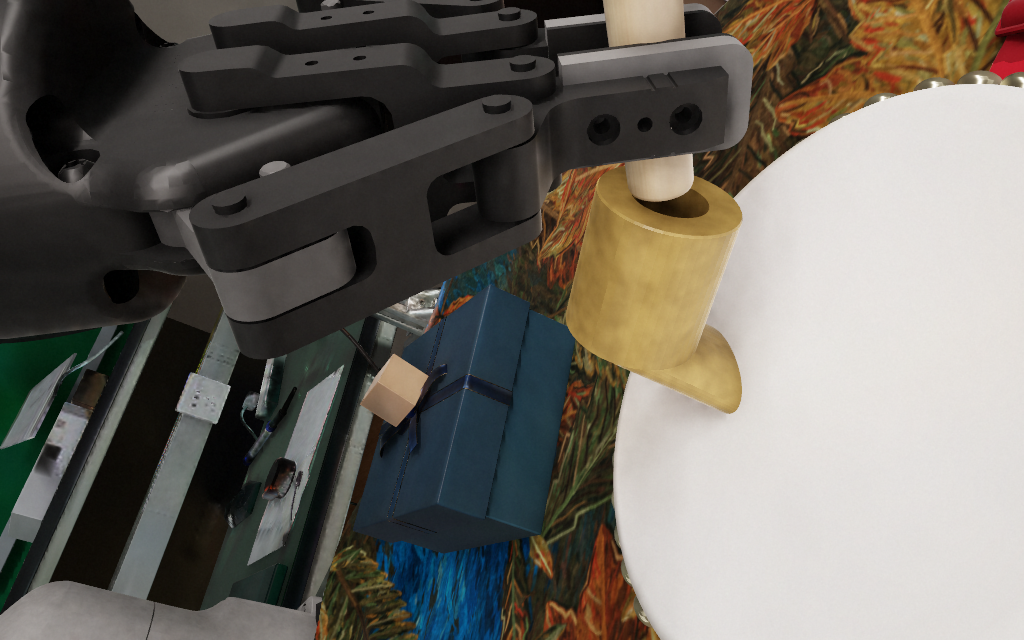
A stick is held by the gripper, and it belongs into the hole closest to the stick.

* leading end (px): (660, 187)
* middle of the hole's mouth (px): (669, 198)
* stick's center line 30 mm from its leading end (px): (649, 62)
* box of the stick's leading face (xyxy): [628, 170, 694, 204]
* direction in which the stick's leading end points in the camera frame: [0.19, 0.77, 0.60]
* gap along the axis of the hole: 3.5 mm
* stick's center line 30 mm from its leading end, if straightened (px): (697, 59)
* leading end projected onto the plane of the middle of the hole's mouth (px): (657, 200)
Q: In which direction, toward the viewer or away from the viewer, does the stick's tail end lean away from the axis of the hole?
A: toward
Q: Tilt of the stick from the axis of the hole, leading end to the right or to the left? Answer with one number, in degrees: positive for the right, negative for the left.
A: 19
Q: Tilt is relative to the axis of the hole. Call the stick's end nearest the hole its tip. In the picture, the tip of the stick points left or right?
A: right
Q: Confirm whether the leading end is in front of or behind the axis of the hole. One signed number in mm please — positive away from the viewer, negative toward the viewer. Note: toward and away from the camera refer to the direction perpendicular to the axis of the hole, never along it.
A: -3.1
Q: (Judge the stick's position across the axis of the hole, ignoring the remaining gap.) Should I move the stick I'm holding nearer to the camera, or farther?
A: I should move it farther.
